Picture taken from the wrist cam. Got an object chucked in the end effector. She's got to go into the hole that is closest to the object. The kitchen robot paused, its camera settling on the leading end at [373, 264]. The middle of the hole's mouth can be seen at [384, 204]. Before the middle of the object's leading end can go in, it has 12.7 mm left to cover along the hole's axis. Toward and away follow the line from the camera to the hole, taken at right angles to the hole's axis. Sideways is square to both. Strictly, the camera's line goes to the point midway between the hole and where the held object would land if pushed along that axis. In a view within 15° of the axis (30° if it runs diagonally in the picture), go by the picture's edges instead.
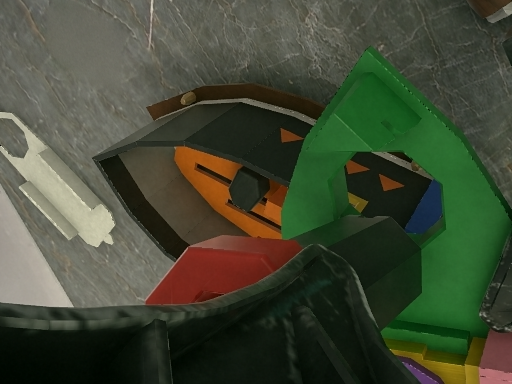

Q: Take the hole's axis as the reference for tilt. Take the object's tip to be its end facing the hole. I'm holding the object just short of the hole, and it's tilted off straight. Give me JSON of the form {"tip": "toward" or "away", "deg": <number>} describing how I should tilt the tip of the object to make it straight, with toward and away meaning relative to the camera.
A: {"tip": "toward", "deg": 15.7}
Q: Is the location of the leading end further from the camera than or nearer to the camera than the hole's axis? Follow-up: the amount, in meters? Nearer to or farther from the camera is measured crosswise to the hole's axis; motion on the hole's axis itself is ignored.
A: 0.0190 m further
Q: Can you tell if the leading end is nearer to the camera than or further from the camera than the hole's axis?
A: further
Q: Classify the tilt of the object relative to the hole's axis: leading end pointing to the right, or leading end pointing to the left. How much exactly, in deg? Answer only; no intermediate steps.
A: 10.8° right
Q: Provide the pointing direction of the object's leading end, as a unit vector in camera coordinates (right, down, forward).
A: [0.52, -0.13, 0.85]
